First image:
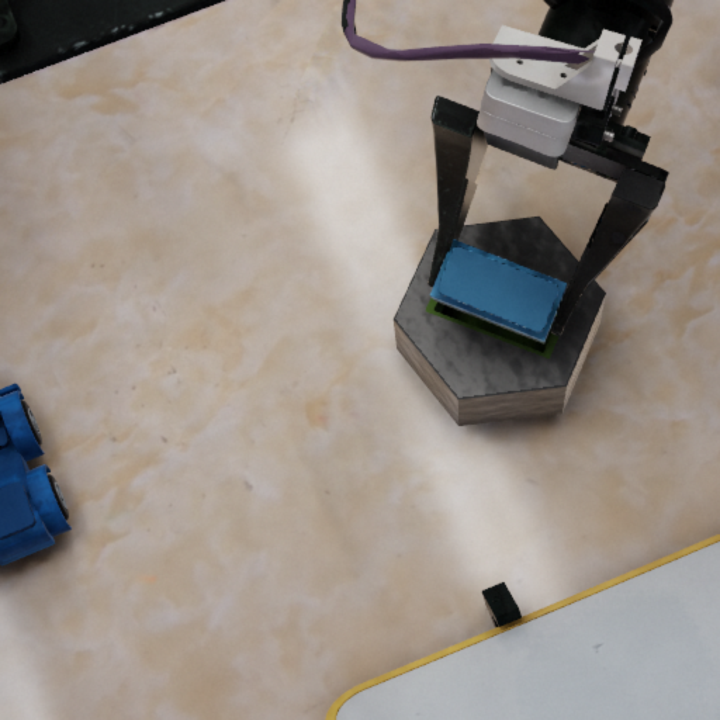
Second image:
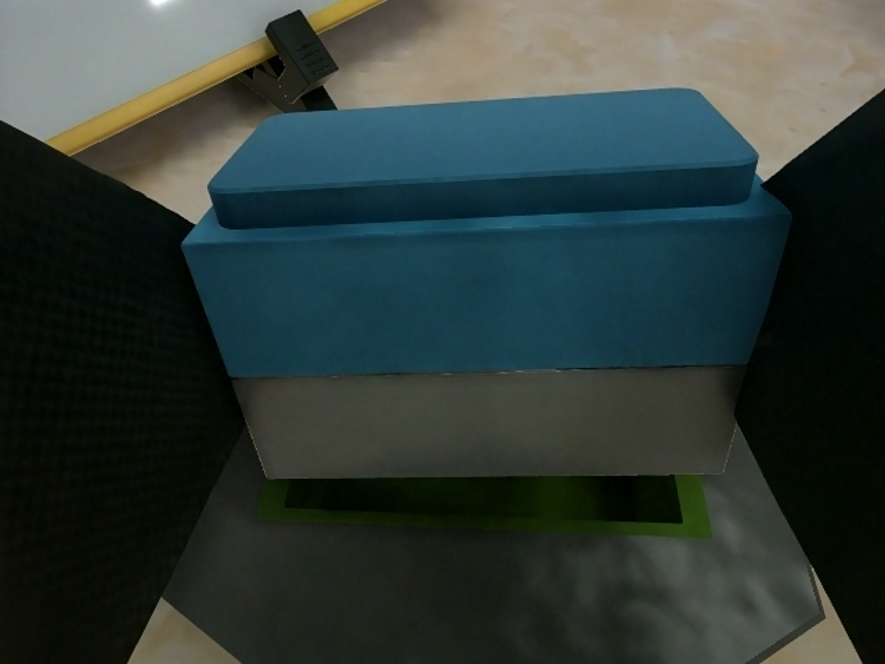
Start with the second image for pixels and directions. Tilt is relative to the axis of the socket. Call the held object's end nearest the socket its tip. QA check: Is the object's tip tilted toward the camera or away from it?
The tip is tilted 17° toward the camera.

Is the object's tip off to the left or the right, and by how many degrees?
The right, 6°

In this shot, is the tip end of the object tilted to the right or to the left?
It's tilted to the right.

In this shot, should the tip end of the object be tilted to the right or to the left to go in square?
It should be tilted to the left.

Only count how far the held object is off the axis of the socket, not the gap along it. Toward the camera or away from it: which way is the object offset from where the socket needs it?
Toward

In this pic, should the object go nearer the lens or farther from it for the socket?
Farther
